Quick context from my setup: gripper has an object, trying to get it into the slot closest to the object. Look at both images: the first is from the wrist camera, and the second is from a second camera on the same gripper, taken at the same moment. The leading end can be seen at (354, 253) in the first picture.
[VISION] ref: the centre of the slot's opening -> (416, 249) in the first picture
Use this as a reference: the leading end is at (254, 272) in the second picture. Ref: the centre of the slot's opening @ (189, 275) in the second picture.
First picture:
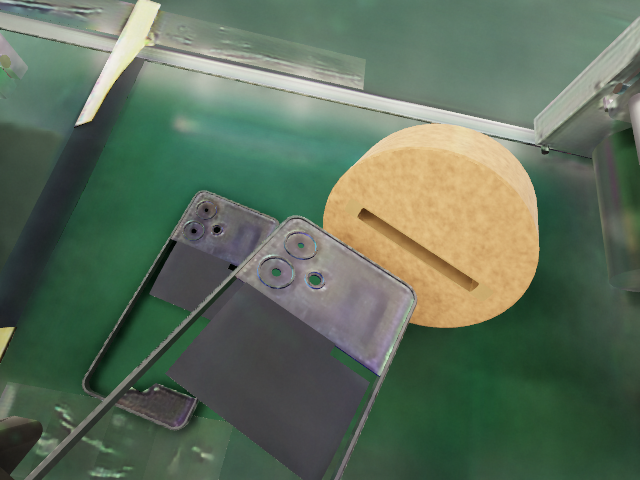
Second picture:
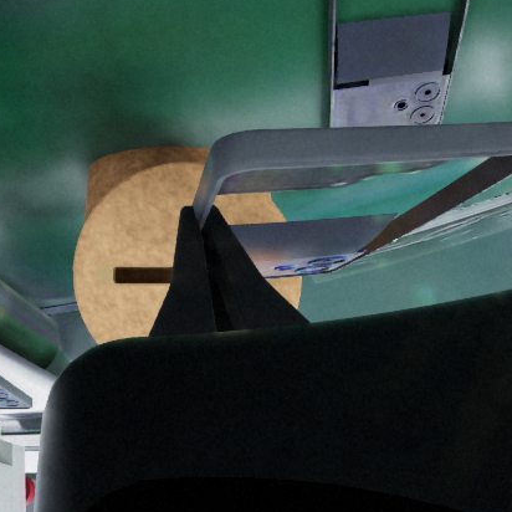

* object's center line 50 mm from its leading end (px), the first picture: (303, 327)
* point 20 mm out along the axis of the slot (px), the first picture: (407, 269)
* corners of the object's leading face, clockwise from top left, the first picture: (300, 212), (416, 286), (409, 293), (297, 221)
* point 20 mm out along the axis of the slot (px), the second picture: (192, 274)
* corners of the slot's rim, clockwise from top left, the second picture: (113, 266), (263, 265), (263, 281), (113, 283)
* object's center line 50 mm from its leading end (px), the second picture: (278, 251)
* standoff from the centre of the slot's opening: 32.9 mm
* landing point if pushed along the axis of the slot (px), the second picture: (243, 273)
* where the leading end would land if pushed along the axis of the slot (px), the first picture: (375, 222)
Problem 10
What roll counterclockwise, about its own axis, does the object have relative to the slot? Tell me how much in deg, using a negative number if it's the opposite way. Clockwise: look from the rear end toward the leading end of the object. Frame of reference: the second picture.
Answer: +2
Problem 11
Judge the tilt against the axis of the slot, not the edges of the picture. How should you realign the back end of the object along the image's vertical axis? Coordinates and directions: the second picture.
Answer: Tilt it down
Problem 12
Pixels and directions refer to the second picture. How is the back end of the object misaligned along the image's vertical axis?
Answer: Tilted up
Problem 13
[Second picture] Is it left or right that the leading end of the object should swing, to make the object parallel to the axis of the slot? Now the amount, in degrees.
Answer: 0°
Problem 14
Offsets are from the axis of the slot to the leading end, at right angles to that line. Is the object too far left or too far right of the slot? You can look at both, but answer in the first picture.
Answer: left
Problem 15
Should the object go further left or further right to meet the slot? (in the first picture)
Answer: right
